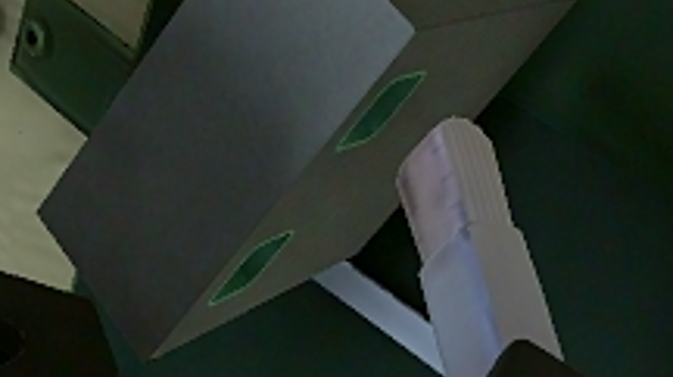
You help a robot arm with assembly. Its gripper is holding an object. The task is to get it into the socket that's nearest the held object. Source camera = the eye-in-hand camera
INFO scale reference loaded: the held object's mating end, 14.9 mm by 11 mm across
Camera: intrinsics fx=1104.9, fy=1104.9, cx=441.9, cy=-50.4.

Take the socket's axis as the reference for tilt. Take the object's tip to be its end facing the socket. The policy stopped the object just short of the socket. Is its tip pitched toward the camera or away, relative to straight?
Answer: Its tip is pitched away from the camera.
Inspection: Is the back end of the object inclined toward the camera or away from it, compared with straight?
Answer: The back end is inclined 22.6° toward the camera.
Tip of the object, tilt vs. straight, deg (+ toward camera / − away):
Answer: -22.6°
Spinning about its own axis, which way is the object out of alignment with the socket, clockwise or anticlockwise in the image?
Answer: It's out anticlockwise.
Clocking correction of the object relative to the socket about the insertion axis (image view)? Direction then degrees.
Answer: CW 9.1 deg
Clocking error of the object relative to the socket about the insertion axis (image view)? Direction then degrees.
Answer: CCW 9.1 deg
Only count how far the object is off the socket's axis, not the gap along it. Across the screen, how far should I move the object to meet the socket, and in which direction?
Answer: 3.4 mm to the left
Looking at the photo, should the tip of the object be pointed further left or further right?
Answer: It should be pointed further left.
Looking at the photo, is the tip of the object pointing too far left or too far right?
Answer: It's pointing too far right.
